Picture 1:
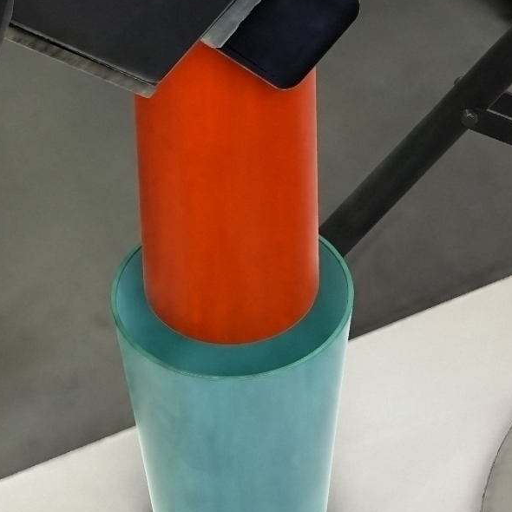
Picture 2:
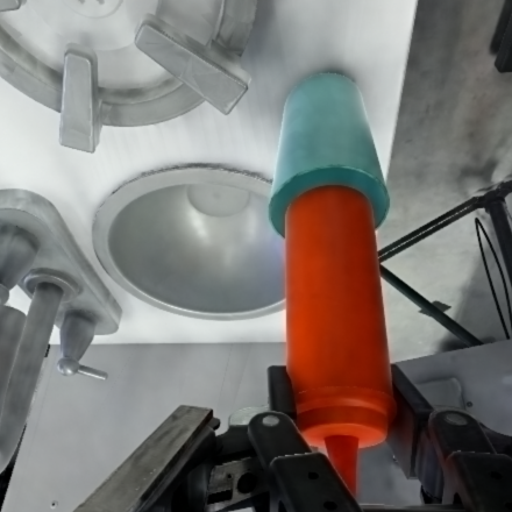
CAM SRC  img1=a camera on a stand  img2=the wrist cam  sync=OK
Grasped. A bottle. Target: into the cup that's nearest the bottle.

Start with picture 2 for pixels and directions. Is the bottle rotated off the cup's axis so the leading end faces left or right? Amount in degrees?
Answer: Left, 1°
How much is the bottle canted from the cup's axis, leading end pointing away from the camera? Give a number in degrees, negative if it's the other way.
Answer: 0
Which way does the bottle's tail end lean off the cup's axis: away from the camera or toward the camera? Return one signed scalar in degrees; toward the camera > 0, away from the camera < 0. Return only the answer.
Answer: 0
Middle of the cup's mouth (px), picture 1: [231, 292]
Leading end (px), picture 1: [231, 286]
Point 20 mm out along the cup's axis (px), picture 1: [229, 219]
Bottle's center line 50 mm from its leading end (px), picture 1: [224, 95]
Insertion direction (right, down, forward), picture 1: [0.06, 0.72, 0.69]
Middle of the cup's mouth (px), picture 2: [327, 212]
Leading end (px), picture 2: [328, 215]
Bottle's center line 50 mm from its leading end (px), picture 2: [334, 320]
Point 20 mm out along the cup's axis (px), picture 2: [329, 250]
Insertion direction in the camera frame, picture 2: [0.08, -0.86, 0.50]
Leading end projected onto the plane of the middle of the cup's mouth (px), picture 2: [327, 212]
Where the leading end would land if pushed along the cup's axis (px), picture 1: [231, 291]
